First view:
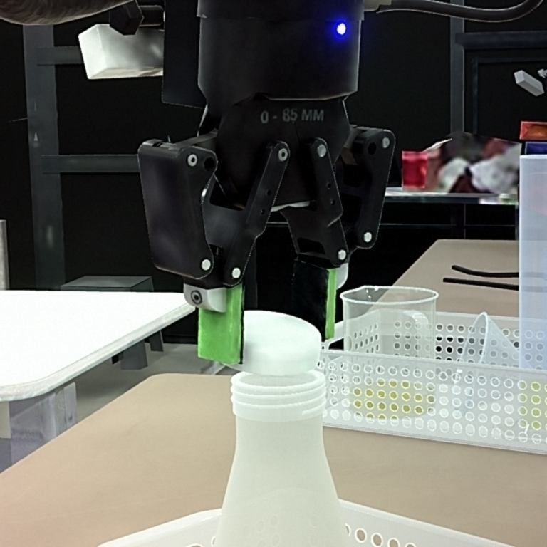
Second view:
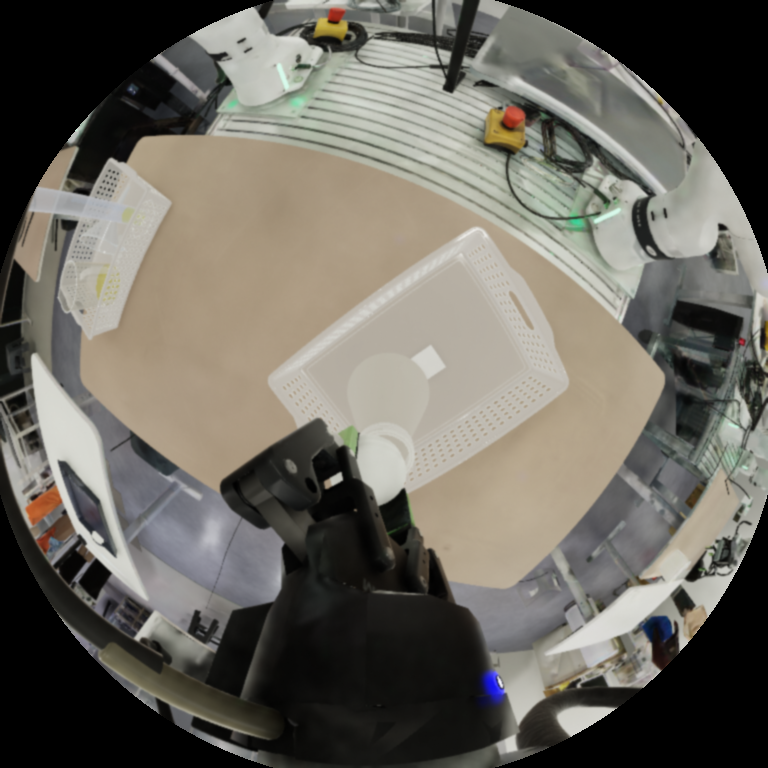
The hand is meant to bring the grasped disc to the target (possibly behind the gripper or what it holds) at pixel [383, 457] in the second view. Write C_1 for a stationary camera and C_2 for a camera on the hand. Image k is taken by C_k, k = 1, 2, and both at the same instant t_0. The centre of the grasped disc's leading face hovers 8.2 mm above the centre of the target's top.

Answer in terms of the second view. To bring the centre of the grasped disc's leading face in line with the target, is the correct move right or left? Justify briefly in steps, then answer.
Leading end at (367, 468), target at (383, 457)
Gap along the axis ≈ 8.2 mm
Pushed straight on, it lands at (368, 462)
Its miss has a component of 15.1 px left
Scale that way ≈ 1.35 px/mm
Offset = 15.1 / 1.35 = 11.2 mm
Final answer: right

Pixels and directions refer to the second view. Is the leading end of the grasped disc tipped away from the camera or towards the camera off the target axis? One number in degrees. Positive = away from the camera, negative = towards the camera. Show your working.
Leading end at (367, 468)
10 mm back along its center line: (368, 474)
If it were straight, that would be at (365, 476)
The difference has a component of 1.4 px towards the camera
At about 1.17 px/mm, that's 1.4 / 1.17 = 1.2 mm
Its tail end leans asin(1.2 / 10) = 7° that way, so its leading end points away from the camera
Final answer: 7

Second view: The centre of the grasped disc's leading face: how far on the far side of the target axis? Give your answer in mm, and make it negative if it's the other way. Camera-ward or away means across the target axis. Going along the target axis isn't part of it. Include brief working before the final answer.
The second view: leading end at (367, 468), target at (383, 457)
The first view: leading end at (264, 355), target at (278, 376)
Let g be the gap along the axis, d the offset away from the second view's camera, and s the offset to the right in the second view
s ≈ -11.1 mm
In the second view it looks 8.6 mm out along the axis: 0.52 g + 0.85 d + 0.04 s = 8.6
In the first view it looks 10.4 mm out along the axis: 0.97 g - 0.02 d - 0.23 s = 10.4
Solving: g = 8.2 mm, d = 5.6 mm
Final answer: 5.6
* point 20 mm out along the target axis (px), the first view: (277, 335)
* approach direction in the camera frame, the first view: [0.02, 0.99, 0.15]
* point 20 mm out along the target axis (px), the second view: (382, 472)
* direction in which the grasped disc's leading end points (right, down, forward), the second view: [-0.14, -0.17, 0.98]
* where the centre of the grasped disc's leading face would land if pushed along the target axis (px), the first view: (265, 372)

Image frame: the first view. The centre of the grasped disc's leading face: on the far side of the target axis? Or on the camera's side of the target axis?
far side

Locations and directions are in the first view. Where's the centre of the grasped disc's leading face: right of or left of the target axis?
left
